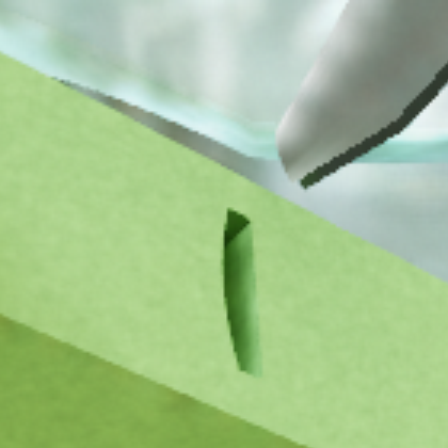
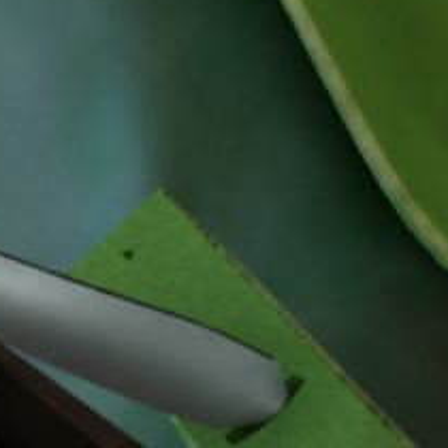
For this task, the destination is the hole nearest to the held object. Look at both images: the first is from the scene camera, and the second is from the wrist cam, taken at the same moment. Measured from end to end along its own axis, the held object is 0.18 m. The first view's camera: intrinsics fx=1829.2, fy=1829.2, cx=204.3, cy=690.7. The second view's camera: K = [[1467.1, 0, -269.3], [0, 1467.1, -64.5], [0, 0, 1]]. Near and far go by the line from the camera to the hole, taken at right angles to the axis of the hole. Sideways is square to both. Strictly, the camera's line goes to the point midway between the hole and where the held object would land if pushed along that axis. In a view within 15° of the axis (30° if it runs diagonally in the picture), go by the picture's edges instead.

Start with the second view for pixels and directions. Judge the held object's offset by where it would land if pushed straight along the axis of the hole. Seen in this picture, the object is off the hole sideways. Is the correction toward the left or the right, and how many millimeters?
Toward the left, 5 mm
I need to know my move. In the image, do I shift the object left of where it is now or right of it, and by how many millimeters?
Left of it, 5 mm
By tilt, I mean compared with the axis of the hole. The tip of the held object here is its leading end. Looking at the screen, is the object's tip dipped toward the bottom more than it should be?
No
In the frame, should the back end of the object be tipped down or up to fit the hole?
up
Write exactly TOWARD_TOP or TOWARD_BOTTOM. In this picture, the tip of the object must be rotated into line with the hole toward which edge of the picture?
TOWARD_BOTTOM
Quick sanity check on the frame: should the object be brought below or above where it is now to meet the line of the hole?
Above
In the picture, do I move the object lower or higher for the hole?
Move it higher in the picture.
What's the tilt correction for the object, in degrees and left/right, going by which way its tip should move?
9° left
